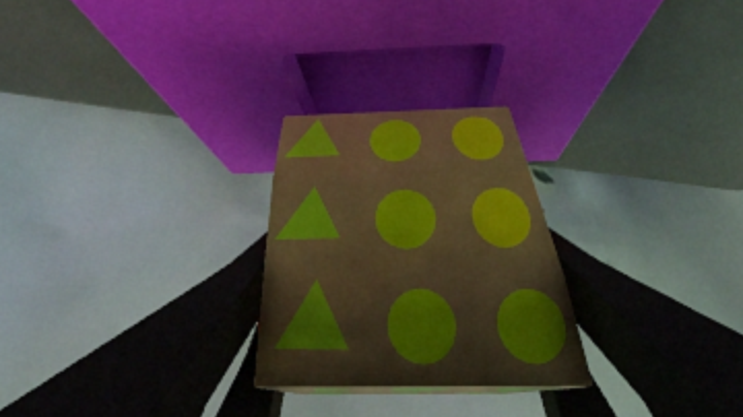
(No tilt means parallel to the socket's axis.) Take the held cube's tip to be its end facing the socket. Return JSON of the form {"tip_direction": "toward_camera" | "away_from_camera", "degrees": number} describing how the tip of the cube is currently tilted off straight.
{"tip_direction": "away_from_camera", "degrees": 3}
